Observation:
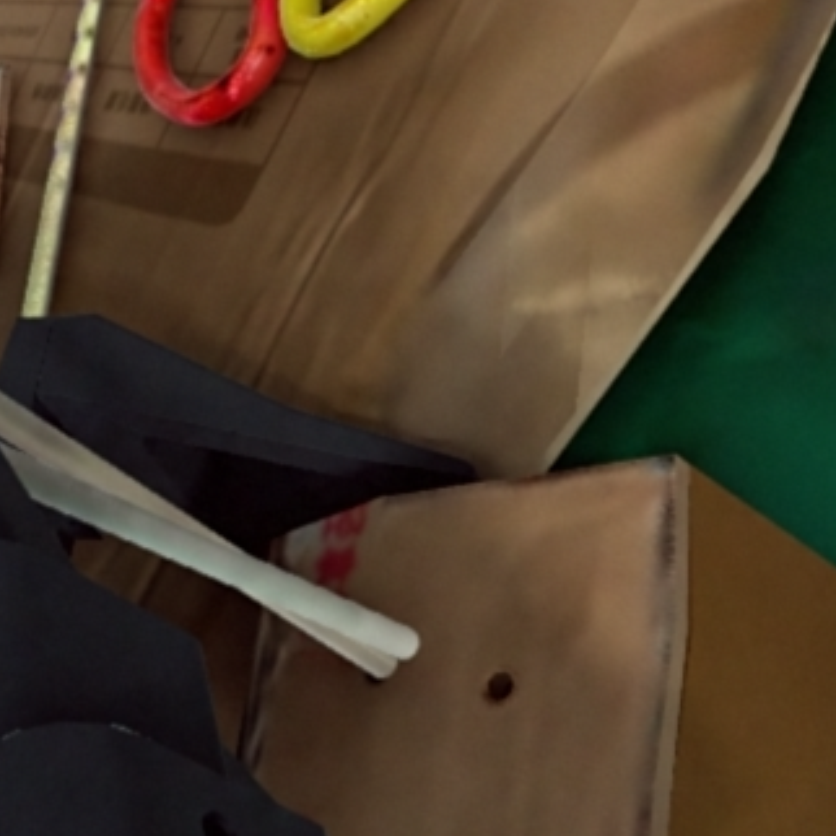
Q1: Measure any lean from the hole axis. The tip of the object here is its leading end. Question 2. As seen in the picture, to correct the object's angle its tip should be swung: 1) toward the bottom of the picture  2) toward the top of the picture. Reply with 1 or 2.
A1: 1
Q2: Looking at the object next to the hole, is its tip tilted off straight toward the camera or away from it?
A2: Its tip is tilted off away from the camera.
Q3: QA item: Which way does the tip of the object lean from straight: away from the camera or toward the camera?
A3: The tip leans 4.2° away from the camera.
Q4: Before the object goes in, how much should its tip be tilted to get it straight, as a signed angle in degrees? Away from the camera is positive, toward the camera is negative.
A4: -4.2°
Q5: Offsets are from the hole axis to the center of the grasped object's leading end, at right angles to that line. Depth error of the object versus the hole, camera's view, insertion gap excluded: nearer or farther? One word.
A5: farther
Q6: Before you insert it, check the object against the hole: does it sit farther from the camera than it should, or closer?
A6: Farther
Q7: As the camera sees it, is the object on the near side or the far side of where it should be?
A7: the far side
